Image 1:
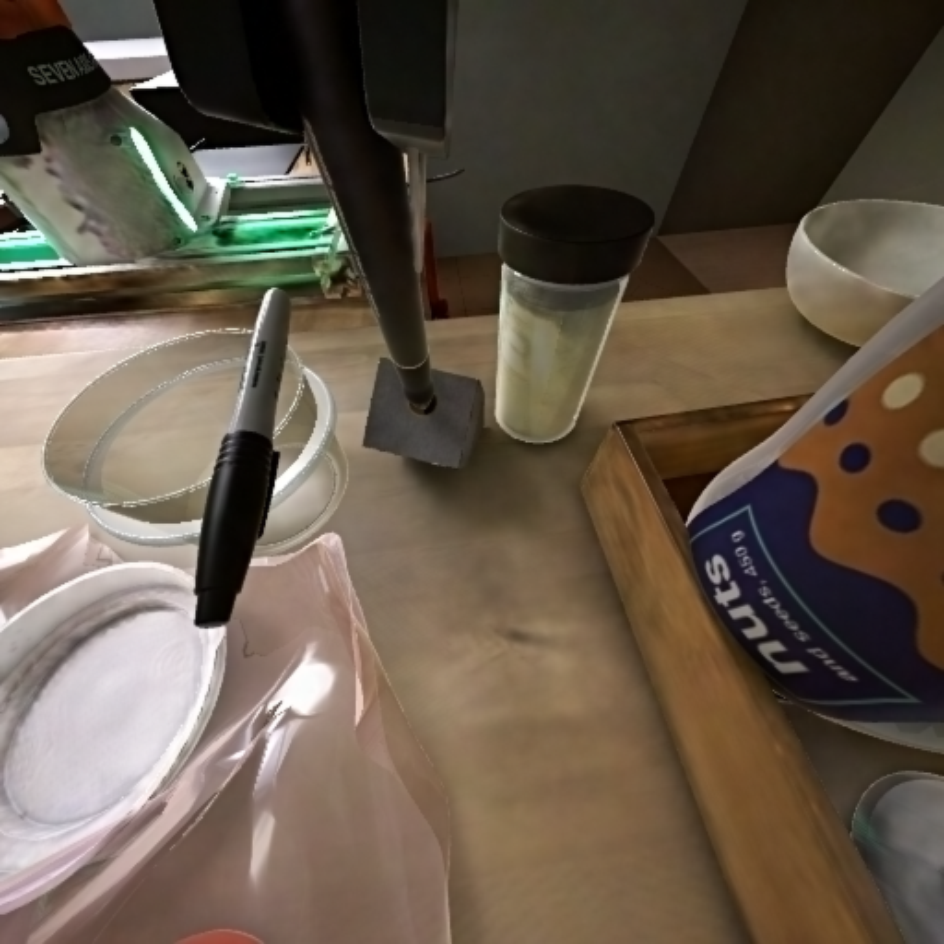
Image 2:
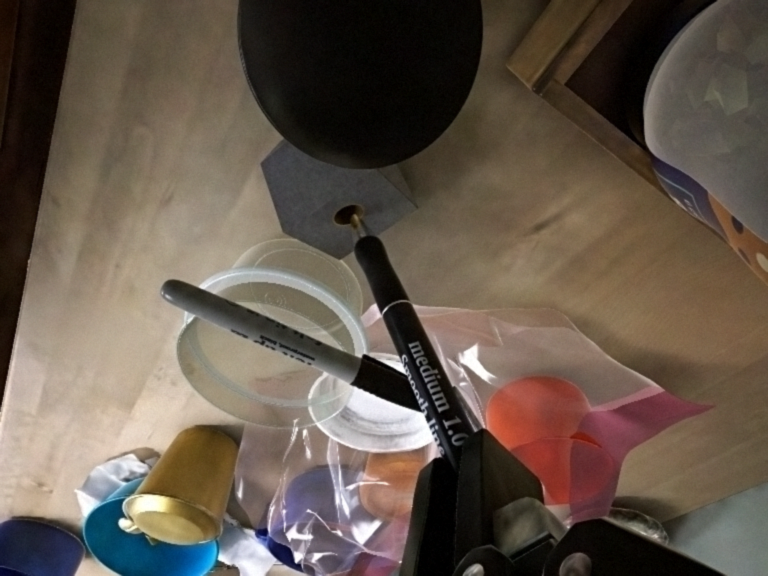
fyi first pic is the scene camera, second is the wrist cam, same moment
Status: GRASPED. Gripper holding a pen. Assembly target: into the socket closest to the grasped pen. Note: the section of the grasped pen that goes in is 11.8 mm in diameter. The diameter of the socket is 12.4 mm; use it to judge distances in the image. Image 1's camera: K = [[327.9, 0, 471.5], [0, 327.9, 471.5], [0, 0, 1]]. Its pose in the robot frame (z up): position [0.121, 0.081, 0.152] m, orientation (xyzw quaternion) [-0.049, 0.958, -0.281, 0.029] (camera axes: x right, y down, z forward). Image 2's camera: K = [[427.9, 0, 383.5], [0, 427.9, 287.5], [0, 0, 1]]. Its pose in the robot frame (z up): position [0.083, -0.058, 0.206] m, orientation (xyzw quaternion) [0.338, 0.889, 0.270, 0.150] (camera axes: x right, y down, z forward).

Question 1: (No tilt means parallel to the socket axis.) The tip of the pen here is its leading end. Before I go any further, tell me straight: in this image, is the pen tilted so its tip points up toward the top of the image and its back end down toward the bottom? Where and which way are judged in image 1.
No
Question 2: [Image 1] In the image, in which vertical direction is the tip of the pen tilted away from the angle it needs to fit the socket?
Down
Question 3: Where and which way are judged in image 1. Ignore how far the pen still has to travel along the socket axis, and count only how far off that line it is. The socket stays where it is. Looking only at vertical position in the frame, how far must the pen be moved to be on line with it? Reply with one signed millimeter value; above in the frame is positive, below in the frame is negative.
+2.4 mm
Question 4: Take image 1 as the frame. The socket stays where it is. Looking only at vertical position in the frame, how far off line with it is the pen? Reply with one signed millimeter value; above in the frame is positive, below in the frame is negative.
-2.4 mm
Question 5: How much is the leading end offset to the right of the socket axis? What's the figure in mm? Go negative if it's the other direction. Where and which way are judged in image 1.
0.4
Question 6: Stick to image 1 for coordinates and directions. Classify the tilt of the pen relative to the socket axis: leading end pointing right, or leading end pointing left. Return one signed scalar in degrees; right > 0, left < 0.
-9
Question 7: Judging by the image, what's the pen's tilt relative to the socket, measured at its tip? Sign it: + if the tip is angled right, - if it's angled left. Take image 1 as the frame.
-9°
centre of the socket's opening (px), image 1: (422, 401)
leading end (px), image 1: (423, 406)
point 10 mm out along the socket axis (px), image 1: (416, 398)
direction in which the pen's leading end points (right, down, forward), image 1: [-0.07, 0.11, 0.99]
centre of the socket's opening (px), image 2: (348, 215)
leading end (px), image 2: (353, 216)
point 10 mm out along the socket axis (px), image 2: (356, 234)
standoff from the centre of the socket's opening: 0.4 mm
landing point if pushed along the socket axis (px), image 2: (353, 215)
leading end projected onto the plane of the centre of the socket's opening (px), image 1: (423, 406)
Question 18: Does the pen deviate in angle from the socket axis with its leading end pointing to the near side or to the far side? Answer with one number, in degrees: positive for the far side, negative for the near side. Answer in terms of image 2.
15
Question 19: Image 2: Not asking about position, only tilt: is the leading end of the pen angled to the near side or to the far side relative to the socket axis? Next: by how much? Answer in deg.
far side, 15°
